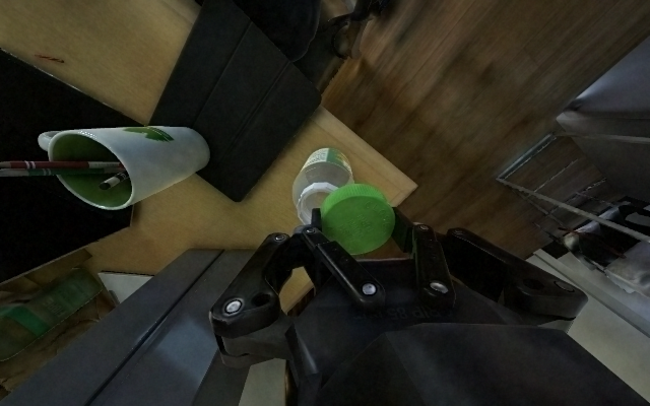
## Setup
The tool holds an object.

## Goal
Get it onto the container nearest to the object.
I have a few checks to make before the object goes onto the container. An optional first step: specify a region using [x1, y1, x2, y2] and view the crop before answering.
[240, 100, 450, 310]
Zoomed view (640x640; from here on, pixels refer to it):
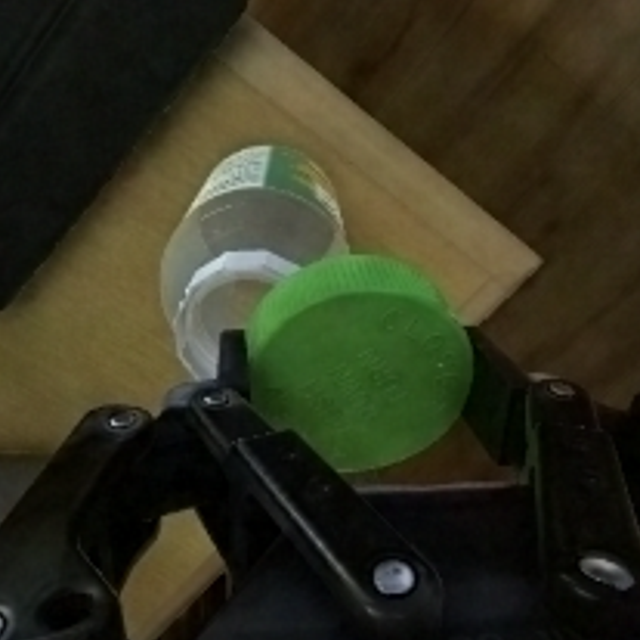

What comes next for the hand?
Swing the object's tail end 6° left and 7° toward the camera, pivoting on its leading end. Shift the object 30.6 mm left and 13.5 mm away from the camera. Then guide it straight on.

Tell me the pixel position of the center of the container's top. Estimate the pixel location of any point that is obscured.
[248, 336]

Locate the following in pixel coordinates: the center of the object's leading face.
[347, 348]

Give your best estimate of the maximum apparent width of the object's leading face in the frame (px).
212 px

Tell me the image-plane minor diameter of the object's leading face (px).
169 px

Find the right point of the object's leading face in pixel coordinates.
[451, 344]

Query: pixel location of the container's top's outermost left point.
[172, 335]

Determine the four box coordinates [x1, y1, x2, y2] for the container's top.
[173, 265, 324, 400]

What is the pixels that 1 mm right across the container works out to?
2.9

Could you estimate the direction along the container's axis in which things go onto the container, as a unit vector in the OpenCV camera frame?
[0.06, -0.42, 0.90]

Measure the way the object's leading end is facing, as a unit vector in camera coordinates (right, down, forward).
[-0.05, -0.53, 0.85]

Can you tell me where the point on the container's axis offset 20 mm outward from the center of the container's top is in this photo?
[244, 365]

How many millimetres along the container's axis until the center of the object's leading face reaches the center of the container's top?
32.7 mm

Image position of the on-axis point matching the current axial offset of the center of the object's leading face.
[240, 387]

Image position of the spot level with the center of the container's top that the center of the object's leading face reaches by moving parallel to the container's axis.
[340, 301]
